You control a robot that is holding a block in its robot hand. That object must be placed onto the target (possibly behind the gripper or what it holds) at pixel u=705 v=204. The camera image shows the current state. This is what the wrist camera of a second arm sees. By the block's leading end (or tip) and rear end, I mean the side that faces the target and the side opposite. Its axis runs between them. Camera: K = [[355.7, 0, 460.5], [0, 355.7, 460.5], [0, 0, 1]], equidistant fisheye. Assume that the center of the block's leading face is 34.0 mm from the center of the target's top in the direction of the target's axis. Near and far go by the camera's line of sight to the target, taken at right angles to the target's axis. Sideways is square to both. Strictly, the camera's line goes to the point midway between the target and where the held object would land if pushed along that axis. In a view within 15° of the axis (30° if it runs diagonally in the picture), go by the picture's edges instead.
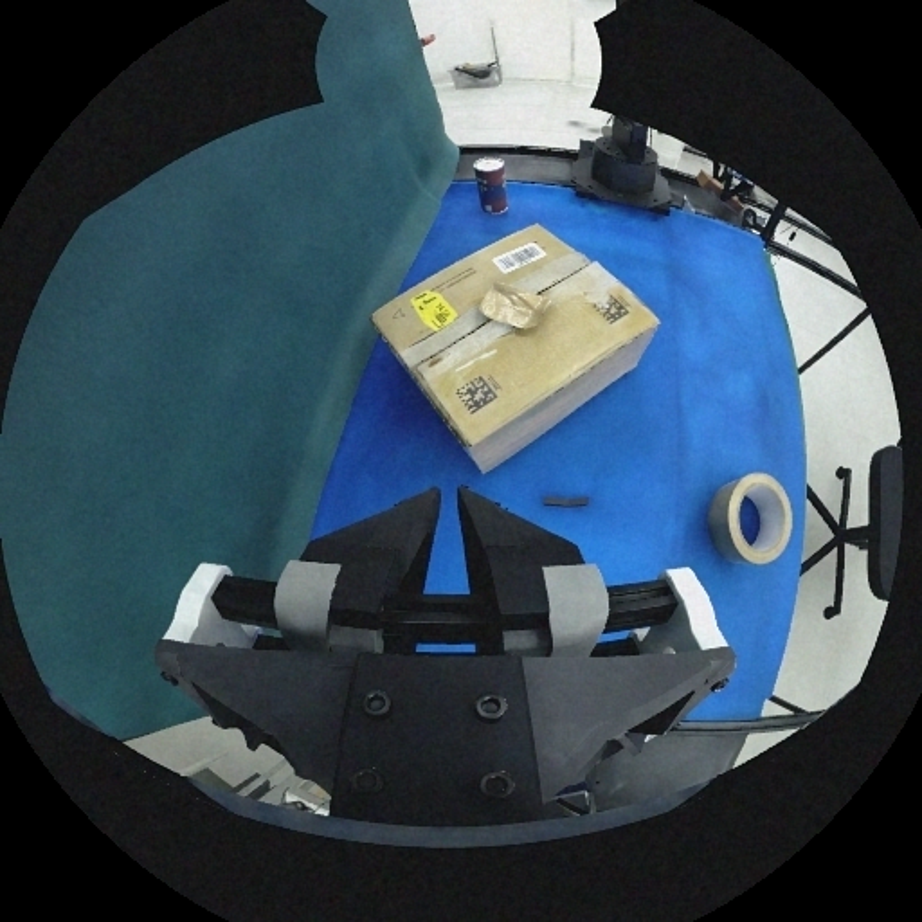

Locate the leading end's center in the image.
(716, 196)

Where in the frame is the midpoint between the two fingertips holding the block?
(719, 193)

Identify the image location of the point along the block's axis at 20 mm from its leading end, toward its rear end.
(721, 190)

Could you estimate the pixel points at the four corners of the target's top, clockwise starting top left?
(654, 174), (740, 201), (757, 241), (663, 209)

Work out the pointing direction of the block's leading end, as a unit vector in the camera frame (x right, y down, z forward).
[-0.22, 0.29, 0.93]

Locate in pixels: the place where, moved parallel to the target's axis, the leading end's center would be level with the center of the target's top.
(712, 208)

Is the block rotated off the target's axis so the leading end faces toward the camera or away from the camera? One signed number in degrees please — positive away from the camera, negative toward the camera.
-16

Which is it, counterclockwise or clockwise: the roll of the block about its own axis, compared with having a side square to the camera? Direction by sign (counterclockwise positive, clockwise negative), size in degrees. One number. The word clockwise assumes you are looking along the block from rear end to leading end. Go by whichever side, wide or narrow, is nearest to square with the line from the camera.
27

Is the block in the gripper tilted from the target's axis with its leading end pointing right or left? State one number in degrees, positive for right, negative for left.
-16

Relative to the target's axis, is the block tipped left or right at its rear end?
right

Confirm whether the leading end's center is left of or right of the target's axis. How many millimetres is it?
Can't tell exactly from this view: somewhere between 9.0 mm right and 26.0 mm right. I'd look again from closer, or from another side.
